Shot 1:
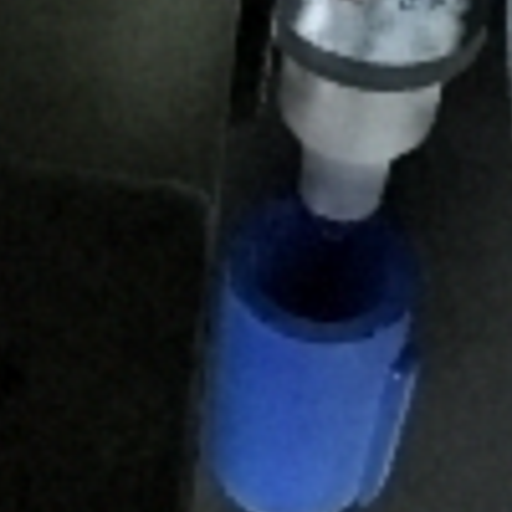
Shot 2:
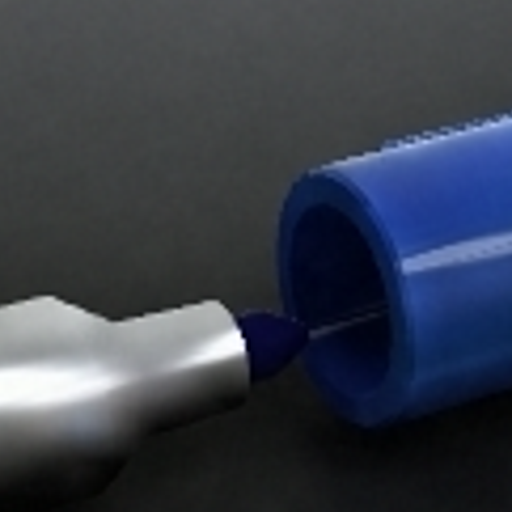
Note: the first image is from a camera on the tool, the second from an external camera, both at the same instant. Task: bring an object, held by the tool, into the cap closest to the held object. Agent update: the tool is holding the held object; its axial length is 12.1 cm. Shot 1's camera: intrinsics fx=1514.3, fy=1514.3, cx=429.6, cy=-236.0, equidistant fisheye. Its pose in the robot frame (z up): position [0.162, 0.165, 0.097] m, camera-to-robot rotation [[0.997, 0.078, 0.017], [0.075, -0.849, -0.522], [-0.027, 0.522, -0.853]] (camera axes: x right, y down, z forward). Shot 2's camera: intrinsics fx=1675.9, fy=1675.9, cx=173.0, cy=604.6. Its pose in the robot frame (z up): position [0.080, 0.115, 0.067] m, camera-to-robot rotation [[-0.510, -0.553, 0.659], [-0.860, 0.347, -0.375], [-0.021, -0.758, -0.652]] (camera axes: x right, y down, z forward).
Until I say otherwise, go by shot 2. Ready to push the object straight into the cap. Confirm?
Yes. It's lined up and straight, so guide it straight in.
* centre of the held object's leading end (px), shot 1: (332, 235)
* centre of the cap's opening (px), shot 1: (322, 264)
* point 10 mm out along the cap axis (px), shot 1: (334, 192)
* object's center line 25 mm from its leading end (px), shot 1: (368, 35)
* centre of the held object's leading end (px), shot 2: (307, 332)
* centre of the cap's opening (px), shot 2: (338, 302)
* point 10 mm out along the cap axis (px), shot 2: (204, 340)
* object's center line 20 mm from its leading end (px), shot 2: (30, 407)
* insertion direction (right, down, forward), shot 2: [0.90, -0.30, 0.32]
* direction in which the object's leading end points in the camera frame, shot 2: [0.90, -0.29, 0.32]
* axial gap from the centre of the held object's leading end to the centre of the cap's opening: 2 mm
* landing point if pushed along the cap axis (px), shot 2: (333, 324)
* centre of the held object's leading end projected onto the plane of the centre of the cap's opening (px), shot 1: (329, 248)

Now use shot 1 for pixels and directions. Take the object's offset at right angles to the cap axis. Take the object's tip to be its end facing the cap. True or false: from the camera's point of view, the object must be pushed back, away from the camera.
False
